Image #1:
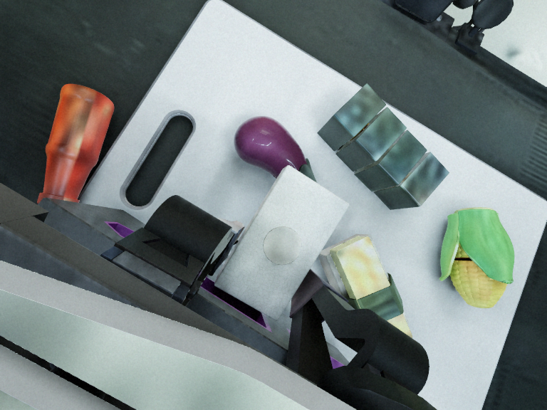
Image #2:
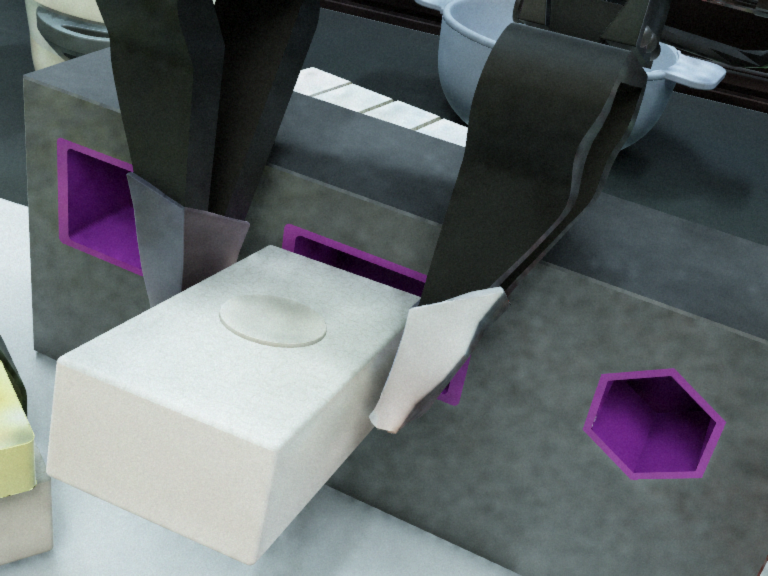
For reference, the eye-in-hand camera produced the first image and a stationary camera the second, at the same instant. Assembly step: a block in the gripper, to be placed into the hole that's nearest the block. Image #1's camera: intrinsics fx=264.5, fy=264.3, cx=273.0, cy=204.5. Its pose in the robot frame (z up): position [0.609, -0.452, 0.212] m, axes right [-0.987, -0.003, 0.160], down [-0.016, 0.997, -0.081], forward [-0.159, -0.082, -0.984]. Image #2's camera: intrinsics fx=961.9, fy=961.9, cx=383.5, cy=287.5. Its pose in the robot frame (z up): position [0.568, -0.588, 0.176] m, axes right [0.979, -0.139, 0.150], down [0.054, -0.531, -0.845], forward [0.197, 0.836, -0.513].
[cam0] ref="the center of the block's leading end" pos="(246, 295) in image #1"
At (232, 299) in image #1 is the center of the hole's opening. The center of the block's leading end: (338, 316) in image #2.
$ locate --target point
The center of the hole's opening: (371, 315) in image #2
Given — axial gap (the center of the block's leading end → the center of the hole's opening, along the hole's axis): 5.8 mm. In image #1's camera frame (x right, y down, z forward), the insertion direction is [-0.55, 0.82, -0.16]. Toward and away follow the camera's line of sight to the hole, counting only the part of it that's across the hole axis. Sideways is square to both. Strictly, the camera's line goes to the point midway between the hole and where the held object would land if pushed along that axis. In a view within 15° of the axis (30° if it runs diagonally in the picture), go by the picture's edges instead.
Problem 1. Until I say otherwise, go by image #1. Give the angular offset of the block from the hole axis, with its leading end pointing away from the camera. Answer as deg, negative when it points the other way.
10
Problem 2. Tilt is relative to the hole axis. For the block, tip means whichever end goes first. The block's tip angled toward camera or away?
away
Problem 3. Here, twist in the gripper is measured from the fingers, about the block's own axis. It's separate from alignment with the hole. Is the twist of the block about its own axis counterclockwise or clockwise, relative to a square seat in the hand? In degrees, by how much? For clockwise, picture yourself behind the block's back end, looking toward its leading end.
0°
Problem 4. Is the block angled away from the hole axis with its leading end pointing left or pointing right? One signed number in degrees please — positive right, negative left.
1
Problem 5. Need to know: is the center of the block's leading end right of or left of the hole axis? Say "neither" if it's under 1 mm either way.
Right
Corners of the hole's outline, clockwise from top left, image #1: (202, 274), (261, 312), (266, 328), (196, 283)
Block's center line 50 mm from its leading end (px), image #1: (294, 218)
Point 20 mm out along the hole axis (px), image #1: (252, 268)
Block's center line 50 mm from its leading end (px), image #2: (224, 406)
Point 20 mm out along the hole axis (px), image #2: (329, 357)
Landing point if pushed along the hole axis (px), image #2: (350, 304)
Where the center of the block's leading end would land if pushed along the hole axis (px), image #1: (240, 304)
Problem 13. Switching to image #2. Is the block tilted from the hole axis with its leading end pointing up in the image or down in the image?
Down
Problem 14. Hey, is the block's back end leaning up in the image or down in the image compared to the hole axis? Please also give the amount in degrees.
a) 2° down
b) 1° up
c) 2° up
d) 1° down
c
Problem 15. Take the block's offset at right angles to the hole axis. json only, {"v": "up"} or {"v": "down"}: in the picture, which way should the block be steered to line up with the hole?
{"v": "down"}
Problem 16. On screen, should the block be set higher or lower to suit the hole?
lower
